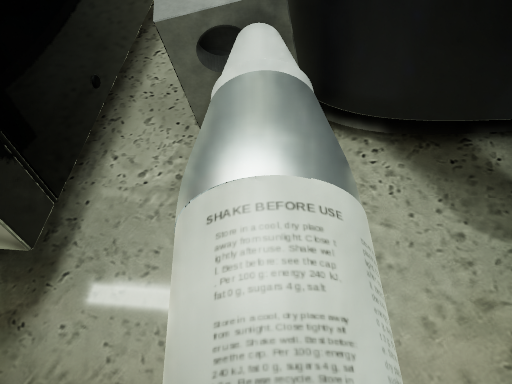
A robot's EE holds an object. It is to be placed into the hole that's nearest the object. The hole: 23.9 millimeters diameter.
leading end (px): (258, 39)
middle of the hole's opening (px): (224, 49)
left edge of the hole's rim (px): (196, 53)
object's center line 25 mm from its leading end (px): (260, 79)
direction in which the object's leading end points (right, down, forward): [-0.03, -0.79, 0.61]
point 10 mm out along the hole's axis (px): (226, 64)
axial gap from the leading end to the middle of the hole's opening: 5.8 mm
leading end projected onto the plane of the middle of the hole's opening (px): (256, 31)
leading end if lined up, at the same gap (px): (225, 58)
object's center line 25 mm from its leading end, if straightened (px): (265, 79)

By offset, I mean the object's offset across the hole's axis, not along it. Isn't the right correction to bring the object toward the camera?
No

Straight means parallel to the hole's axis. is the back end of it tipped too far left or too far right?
left
